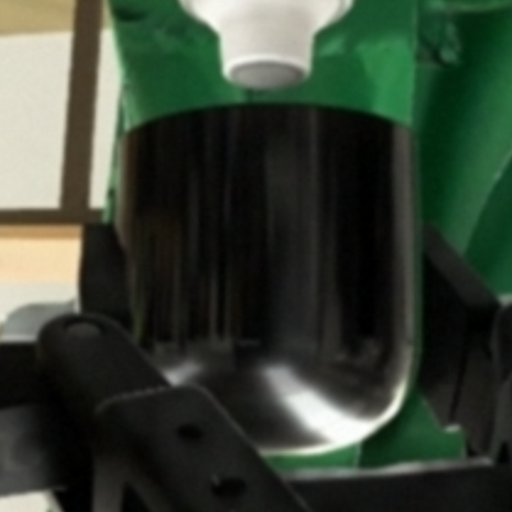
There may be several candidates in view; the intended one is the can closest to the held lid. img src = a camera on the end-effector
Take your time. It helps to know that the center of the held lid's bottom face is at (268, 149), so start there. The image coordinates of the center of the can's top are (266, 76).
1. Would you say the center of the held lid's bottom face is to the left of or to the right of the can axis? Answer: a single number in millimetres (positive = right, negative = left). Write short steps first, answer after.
Leading end at (268, 149), can at (266, 76)
Gap along the axis ≈ 12.7 mm
Pushed straight on, it lands at (268, 82)
Its miss has a component of 2.3 px right
Scale that way ≈ 5.53 px/mm
Offset = 2.3 / 5.53 = 0.4 mm
=> 0.4

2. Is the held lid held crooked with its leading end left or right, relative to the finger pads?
right

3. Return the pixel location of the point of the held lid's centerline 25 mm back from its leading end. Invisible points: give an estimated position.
(268, 289)

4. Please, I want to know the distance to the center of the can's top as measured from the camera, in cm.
16.9 cm

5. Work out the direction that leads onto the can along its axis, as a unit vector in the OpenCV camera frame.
[0.06, -0.95, 0.30]

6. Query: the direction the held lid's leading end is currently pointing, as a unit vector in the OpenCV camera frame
[0.04, -0.96, 0.29]
